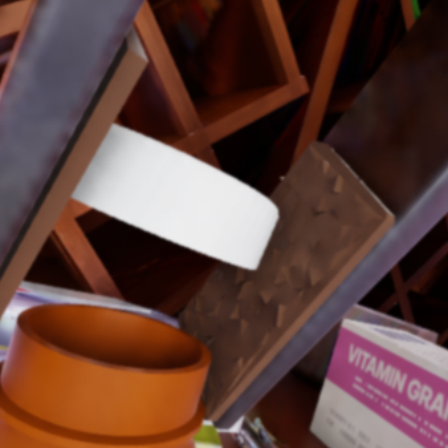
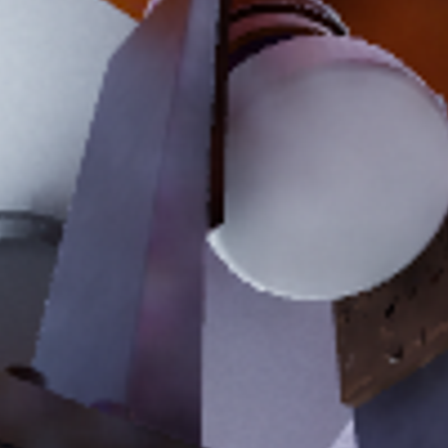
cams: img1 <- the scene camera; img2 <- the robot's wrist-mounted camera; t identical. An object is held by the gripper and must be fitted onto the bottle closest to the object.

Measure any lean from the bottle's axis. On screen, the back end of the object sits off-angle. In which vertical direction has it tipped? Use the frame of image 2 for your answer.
Down
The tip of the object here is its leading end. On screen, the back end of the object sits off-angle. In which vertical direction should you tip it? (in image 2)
Up
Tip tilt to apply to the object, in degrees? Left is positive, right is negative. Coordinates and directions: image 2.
-4°
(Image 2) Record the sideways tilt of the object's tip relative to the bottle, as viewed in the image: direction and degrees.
Left, 4°
